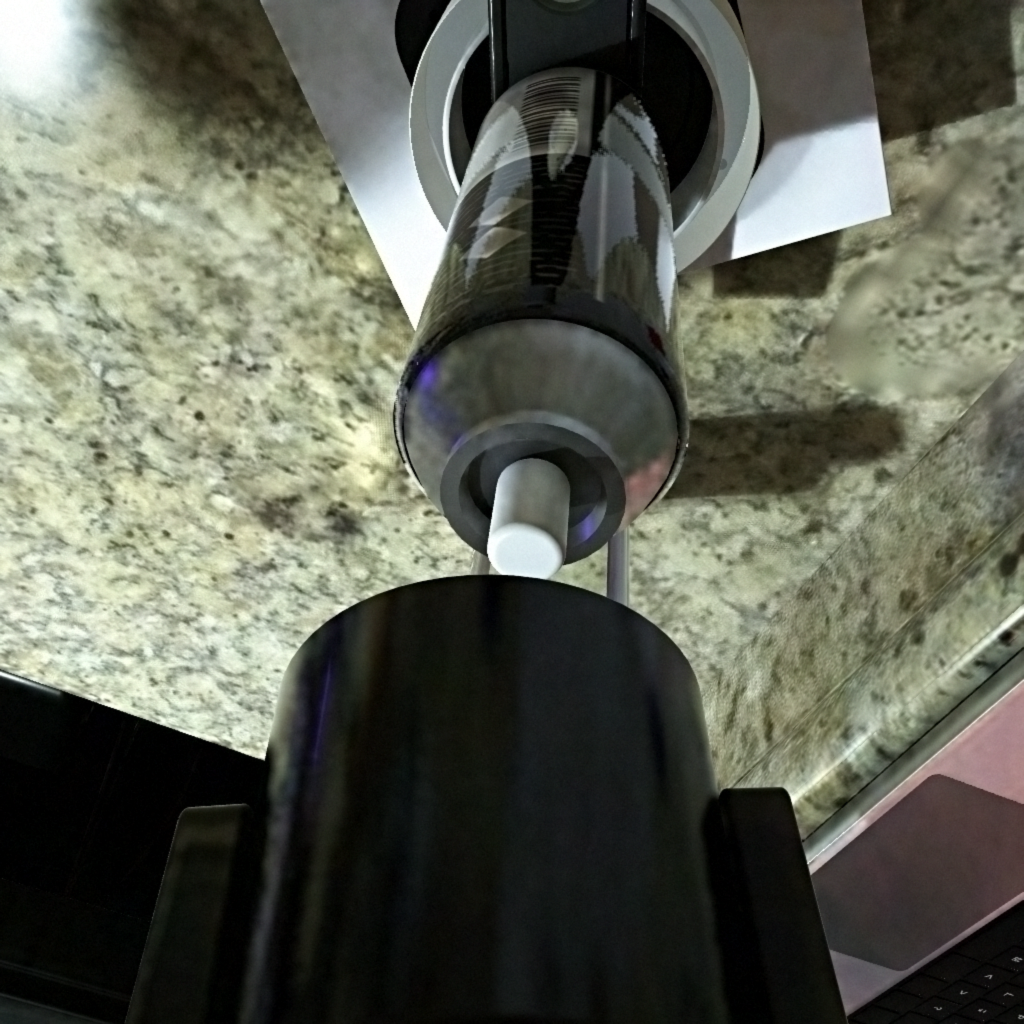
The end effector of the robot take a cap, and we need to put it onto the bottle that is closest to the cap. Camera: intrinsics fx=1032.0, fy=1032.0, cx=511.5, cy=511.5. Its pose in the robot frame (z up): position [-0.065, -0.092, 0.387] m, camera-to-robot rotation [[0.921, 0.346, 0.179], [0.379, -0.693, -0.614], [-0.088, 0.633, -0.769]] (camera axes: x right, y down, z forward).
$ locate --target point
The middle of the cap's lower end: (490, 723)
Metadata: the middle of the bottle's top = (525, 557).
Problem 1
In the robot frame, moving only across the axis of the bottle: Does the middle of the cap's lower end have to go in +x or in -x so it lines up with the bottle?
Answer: +x
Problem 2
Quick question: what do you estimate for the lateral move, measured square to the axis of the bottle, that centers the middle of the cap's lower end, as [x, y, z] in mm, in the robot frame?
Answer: [2.8, -2.6, 0.0]
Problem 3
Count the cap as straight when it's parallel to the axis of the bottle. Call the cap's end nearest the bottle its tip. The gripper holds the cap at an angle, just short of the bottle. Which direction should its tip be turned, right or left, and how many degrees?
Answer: Right, 5 degrees
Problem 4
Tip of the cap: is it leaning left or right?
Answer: Left.
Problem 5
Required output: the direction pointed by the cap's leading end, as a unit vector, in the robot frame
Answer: [-0.10, -0.01, -1.00]
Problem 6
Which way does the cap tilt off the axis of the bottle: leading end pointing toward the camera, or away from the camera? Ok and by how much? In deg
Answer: toward, 1°
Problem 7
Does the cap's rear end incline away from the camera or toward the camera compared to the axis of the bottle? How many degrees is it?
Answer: away, 1°
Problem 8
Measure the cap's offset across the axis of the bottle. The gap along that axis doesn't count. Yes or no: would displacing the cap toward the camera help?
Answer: No
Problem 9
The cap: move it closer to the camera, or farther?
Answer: Farther
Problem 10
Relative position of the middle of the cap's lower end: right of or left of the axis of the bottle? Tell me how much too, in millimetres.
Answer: left, 2 mm
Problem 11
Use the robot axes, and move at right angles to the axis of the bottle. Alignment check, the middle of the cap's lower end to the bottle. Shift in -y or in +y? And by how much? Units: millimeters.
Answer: -y, 3 mm
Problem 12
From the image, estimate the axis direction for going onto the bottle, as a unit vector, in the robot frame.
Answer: [0.00, 0.00, -1.00]
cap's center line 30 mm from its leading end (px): (487, 964)
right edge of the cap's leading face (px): (697, 733)
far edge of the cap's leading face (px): (476, 837)
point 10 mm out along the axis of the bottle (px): (519, 604)
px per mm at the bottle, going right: 6.7
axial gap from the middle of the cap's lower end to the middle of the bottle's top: 34 mm
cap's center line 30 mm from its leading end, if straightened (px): (459, 959)
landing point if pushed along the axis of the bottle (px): (514, 539)
